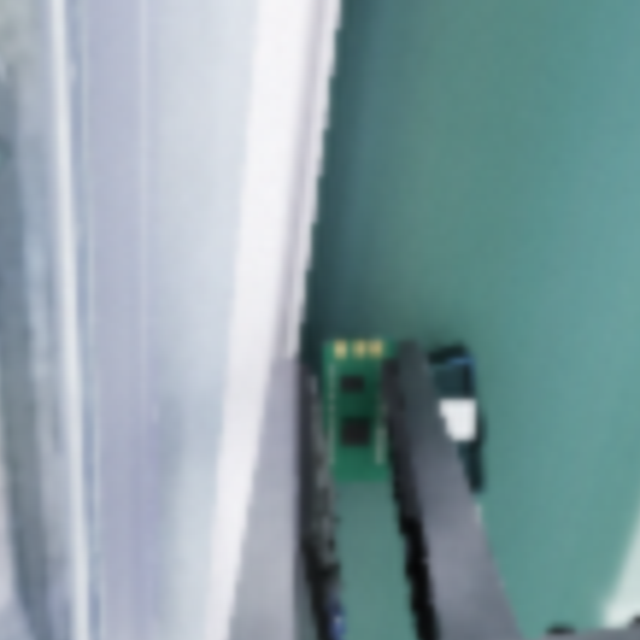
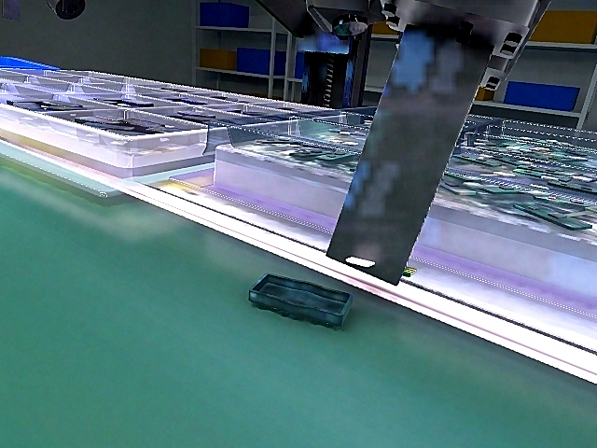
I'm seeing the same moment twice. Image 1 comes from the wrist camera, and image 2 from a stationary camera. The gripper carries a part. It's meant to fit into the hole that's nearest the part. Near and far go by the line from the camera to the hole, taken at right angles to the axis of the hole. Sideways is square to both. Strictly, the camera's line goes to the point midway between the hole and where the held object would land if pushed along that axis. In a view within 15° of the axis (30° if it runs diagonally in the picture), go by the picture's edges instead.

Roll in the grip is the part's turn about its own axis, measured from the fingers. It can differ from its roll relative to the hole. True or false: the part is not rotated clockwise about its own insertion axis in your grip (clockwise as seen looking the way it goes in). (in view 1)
False
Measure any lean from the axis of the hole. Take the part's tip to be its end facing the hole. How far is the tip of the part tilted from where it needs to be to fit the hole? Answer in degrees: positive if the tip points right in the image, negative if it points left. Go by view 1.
+13°
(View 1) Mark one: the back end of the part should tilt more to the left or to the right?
right
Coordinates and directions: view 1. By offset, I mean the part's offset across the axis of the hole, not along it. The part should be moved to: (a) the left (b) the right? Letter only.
b
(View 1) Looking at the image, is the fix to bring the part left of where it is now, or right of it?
The fix is to bring it right.
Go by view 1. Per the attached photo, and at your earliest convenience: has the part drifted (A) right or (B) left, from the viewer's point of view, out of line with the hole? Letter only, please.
B
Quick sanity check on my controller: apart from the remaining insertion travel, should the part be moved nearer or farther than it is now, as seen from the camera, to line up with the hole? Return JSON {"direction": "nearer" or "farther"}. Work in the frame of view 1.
{"direction": "farther"}
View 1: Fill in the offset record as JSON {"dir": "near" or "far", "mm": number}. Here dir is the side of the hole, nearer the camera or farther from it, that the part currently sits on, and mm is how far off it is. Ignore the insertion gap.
{"dir": "near", "mm": 23}
